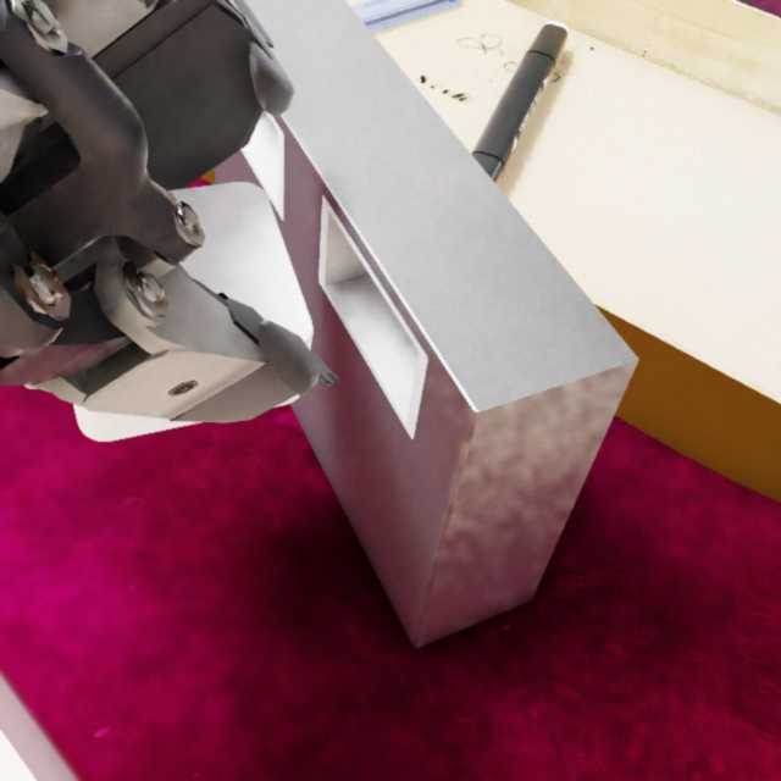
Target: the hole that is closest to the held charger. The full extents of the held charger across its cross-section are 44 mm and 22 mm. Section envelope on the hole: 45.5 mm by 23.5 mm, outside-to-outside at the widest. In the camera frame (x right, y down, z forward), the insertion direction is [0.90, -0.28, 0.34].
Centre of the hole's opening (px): (366, 315)
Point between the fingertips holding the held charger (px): (248, 281)
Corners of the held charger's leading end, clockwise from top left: (264, 183), (318, 336), (307, 393), (259, 249)
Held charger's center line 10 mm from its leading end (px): (240, 296)
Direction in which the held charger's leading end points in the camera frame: [0.93, -0.20, 0.30]

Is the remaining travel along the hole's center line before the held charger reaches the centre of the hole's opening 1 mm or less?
No
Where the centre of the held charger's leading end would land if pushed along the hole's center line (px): (355, 270)

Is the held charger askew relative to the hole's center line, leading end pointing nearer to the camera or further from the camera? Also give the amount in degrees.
2.7 deg nearer

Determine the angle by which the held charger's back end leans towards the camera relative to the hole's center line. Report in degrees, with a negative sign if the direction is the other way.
-2.7

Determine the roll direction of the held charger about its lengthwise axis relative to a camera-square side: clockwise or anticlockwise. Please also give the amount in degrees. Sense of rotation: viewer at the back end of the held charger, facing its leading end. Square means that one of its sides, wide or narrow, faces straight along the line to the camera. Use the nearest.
35.5 deg anticlockwise

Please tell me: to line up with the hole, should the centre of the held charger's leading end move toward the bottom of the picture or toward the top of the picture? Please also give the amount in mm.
10 mm down

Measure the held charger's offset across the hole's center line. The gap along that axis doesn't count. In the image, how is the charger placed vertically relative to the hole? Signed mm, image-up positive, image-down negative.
+10 mm

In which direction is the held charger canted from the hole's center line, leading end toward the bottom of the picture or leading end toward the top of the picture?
Down

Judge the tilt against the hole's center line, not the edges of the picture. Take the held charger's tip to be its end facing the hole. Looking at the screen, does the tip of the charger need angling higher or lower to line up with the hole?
Higher

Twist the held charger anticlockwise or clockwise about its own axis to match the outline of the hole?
Anticlockwise

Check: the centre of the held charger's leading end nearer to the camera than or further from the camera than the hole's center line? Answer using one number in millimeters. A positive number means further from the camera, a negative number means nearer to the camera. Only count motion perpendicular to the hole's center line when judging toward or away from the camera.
0

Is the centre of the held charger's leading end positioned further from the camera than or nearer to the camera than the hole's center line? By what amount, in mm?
0 mm
